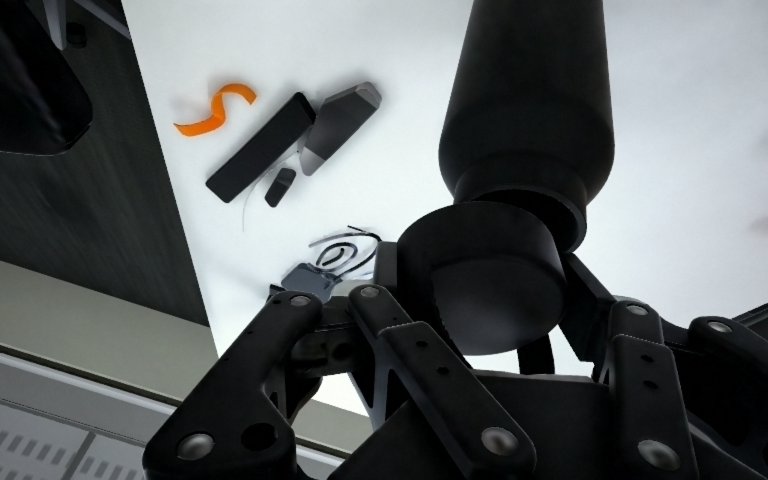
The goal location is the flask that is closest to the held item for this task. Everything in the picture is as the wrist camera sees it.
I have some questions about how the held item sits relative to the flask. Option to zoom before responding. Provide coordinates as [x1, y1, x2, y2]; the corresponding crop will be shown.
[290, 70, 700, 480]
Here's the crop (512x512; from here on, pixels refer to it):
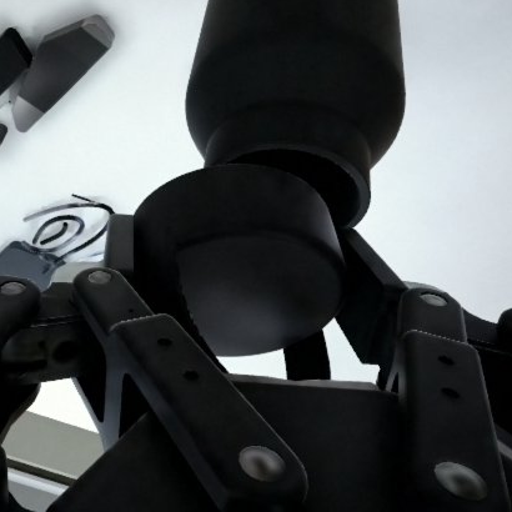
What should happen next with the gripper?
Tilt the held item's tail end 12° left and 7° away from the camera, pivoting on its leading end. Shift the held item 15 mm right and 2 mm away from the camera. Then push it straight on.
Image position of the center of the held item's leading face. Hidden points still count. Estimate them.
x=226, y=238
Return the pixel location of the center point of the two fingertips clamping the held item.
x=224, y=242
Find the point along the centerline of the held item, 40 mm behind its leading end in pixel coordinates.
x=241, y=357
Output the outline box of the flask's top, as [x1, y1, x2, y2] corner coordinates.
[199, 141, 369, 245]
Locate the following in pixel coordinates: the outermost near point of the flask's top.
x=291, y=142
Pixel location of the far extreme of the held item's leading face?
x=224, y=297
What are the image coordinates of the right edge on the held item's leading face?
x=329, y=235
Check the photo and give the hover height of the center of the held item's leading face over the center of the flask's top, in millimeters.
19 mm
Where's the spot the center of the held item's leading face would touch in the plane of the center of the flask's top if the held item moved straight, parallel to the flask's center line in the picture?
x=234, y=189
